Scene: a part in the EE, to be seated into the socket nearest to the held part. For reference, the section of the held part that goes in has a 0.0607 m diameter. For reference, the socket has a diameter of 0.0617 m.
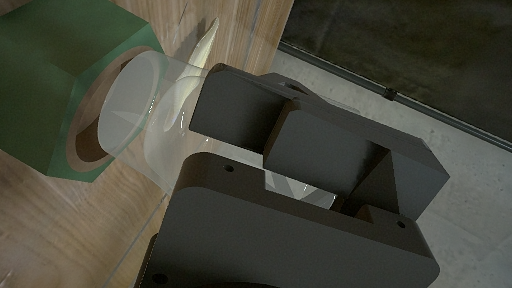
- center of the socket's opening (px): x=118, y=110
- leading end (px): x=131, y=101
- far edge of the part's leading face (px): x=147, y=111
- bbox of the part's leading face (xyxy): [95, 49, 160, 150]
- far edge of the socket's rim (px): x=138, y=120
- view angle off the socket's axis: 67 degrees
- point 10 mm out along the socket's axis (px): x=135, y=119
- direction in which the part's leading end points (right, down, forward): [-0.90, -0.43, 0.05]
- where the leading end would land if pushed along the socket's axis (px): x=125, y=98
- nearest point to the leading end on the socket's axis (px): x=124, y=113
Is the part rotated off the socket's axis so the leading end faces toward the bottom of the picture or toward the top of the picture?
down
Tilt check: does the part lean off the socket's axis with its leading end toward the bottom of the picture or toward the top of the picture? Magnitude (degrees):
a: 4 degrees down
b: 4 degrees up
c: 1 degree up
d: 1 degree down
a
